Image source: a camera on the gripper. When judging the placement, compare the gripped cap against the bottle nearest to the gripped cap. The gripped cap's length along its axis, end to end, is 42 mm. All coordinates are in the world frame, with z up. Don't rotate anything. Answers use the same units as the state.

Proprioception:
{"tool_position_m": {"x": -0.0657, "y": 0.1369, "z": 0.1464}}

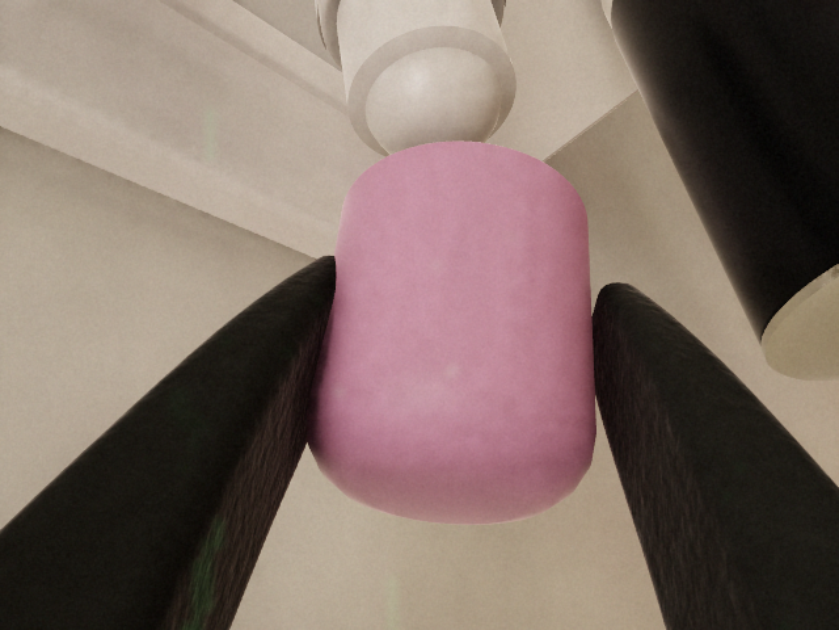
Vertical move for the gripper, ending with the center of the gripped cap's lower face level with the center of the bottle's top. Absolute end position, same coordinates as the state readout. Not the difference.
{"x": -0.0657, "y": 0.1369, "z": 0.1259}
